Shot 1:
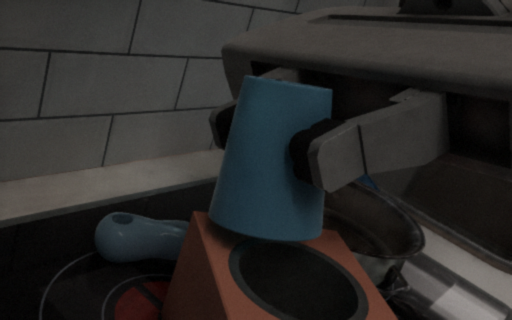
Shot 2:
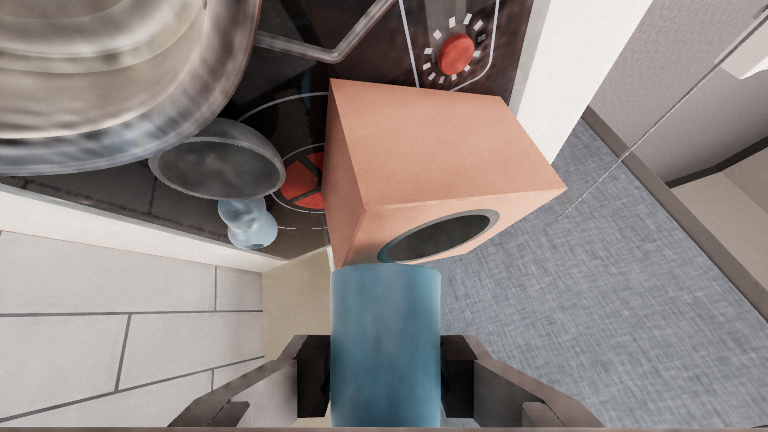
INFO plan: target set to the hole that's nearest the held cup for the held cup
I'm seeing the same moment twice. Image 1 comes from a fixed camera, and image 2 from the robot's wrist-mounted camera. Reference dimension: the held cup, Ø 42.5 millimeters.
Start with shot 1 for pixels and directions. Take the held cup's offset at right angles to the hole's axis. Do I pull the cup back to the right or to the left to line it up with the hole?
right
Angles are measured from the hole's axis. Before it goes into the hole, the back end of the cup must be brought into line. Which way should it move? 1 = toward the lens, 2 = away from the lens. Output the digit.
1
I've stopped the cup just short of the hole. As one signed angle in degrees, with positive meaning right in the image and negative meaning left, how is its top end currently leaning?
-11°
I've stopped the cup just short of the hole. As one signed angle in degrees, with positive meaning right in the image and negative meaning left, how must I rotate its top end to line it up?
11°
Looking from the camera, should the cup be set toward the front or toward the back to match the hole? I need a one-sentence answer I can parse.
It should be set toward the front.
